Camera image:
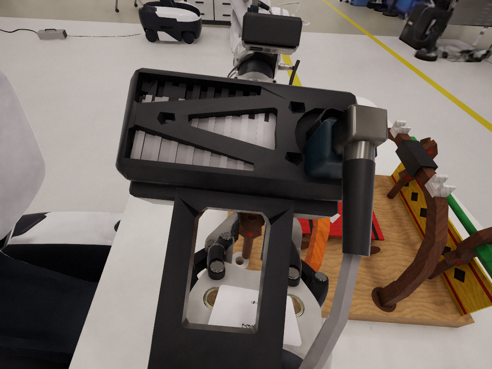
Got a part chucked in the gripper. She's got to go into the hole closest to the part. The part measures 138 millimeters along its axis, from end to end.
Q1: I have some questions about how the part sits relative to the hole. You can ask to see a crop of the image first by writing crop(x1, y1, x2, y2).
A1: crop(200, 210, 300, 310)
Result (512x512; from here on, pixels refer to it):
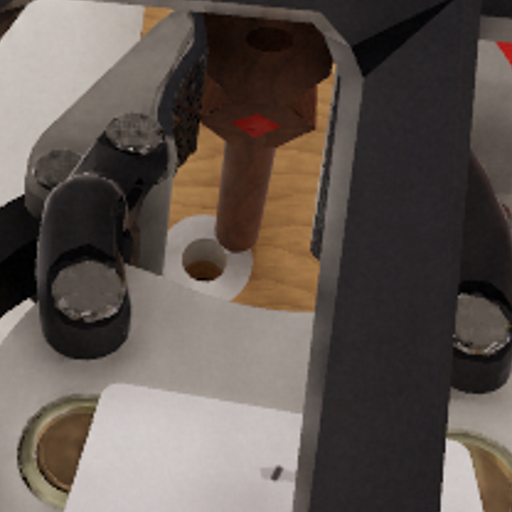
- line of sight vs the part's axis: 20°
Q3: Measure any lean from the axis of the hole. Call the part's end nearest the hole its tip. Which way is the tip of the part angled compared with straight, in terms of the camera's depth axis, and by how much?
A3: Away from the camera, 5°
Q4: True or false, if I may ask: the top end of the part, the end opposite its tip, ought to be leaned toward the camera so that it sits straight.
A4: False
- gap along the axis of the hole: 0.57 cm
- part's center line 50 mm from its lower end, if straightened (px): (250, 133)
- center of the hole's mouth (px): (204, 259)
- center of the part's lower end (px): (236, 236)
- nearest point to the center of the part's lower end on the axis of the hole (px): (205, 249)
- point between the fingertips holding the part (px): (267, 35)
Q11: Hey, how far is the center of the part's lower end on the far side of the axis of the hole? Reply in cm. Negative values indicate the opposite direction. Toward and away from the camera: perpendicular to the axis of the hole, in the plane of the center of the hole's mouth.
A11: 0.46
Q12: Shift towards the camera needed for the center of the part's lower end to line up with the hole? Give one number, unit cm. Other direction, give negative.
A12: 0.46
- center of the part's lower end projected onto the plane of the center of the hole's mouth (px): (234, 246)
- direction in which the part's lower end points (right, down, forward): [-0.06, 0.61, 0.79]
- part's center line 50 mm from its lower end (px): (249, 152)
